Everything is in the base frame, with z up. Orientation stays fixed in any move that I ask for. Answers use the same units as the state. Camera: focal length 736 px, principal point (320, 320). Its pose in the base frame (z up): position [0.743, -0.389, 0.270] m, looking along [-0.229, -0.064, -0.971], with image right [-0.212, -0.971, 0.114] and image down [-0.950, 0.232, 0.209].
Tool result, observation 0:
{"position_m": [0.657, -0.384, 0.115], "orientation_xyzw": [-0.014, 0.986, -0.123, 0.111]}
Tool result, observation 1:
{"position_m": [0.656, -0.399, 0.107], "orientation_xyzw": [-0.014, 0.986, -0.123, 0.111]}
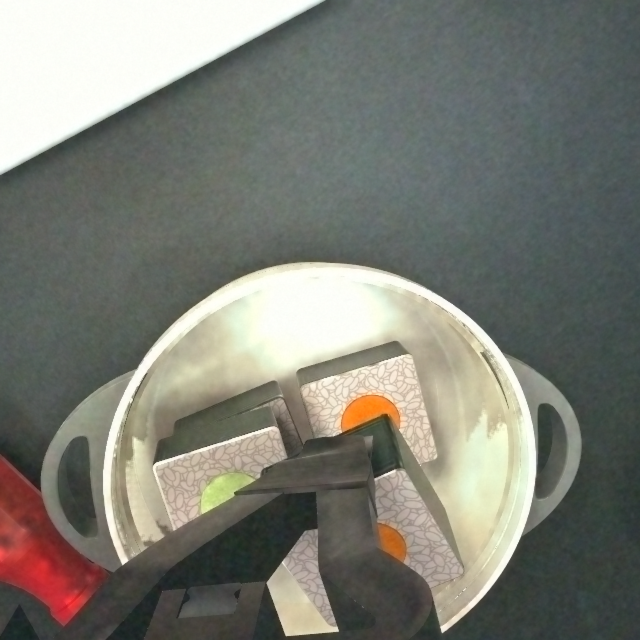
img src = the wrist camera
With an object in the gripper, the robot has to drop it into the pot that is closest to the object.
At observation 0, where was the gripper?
[0.657, -0.384, 0.115]
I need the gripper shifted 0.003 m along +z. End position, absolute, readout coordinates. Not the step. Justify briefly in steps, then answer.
Now at [0.656, -0.399, 0.107]
Move by [0.000, 0.000, 0.003]
x: 0.656 + 0.000 = 0.656
y: -0.399 + 0.000 = -0.399
z: 0.107 + 0.003 = 0.110
=> [0.656, -0.399, 0.110]
